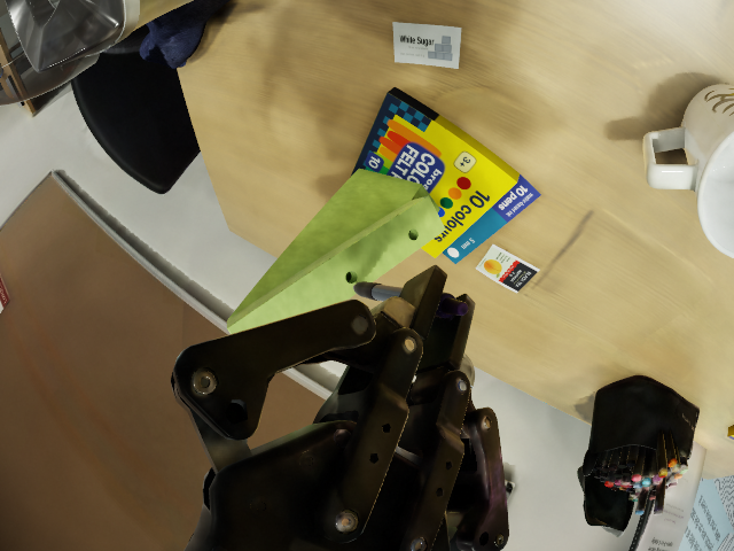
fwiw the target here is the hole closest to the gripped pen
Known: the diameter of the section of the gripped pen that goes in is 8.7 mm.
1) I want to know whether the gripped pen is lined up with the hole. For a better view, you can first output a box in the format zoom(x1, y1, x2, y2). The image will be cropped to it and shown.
zoom(300, 240, 420, 360)
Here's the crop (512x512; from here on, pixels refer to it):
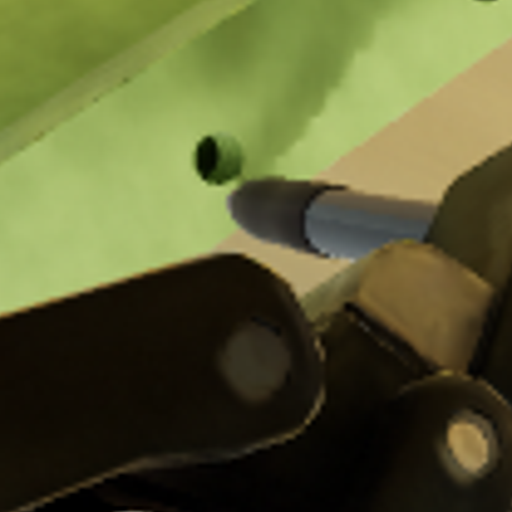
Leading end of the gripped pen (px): x=235, y=202
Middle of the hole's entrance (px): x=219, y=158
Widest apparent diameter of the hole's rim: 53 px
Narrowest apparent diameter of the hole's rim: 50 px
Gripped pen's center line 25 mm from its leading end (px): x=278, y=211
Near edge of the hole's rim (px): x=194, y=153
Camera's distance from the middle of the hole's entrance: 25.3 cm
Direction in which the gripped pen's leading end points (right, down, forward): [-0.31, -0.02, 0.95]
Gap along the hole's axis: 2.4 mm
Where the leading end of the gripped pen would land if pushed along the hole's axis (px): x=230, y=201
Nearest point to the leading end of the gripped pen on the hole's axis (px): x=223, y=159
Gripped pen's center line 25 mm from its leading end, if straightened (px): x=291, y=215

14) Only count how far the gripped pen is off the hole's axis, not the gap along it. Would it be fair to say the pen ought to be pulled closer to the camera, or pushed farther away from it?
pulled

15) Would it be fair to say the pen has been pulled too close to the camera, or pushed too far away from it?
pushed

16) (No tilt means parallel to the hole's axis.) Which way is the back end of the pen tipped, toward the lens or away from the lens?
Toward the lens
